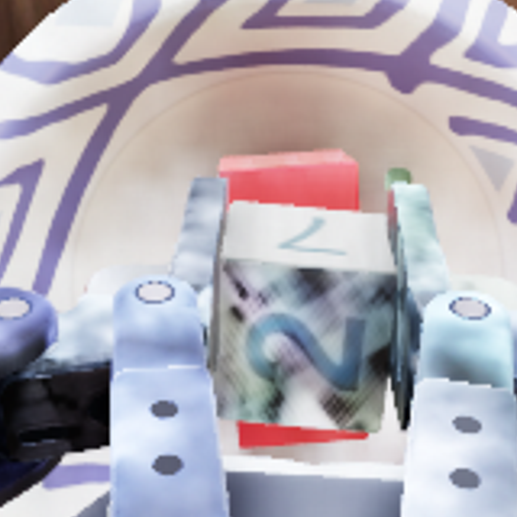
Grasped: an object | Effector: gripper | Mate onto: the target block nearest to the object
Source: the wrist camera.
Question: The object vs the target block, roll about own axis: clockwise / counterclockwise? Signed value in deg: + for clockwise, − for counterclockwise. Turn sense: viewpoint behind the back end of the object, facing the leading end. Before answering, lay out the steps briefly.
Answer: Across its leading end, its midline runs from (224, 273) to (381, 287)
Matched to the target block, that would run from (224, 283) to (382, 276)
So it's rolled about 8° clockwise
Answer: 8
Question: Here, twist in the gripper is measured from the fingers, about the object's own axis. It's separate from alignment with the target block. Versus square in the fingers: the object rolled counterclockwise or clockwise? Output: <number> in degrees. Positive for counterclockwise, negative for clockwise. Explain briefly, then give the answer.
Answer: Across its leading end, its midline runs from (224, 273) to (381, 287)
Square in the fingers, that would run from (224, 276) to (381, 284)
So it's rolled about 3° clockwise
Answer: -3
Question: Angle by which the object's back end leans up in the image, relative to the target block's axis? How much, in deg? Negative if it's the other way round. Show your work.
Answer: Leading end at (303, 280)
30 mm back along its center line: (301, 350)
If it were straight, that would be at (316, 318)
The difference has a component of 33.2 px down in the image
At about 5.91 px/mm, that's 33.2 / 5.91 = 5.6 mm
Its back end leans asin(5.6 / 30) = 11° that way, so its leading end points up in the image
Answer: -11
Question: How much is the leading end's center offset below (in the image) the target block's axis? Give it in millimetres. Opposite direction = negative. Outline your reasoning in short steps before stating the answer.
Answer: Leading end at (303, 280), target block at (296, 309)
Gap along the axis ≈ 12.0 mm
Pushed straight on, it lands at (298, 268)
Its miss has a component of 41.9 px up in the image
Scale that way ≈ 4.81 px/mm
Offset = 41.9 / 4.81 = 8.7 mm
Answer: -8.7
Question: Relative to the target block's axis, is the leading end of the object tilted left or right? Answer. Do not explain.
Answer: right
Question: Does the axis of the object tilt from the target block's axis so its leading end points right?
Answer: yes
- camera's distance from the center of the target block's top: 21.3 cm
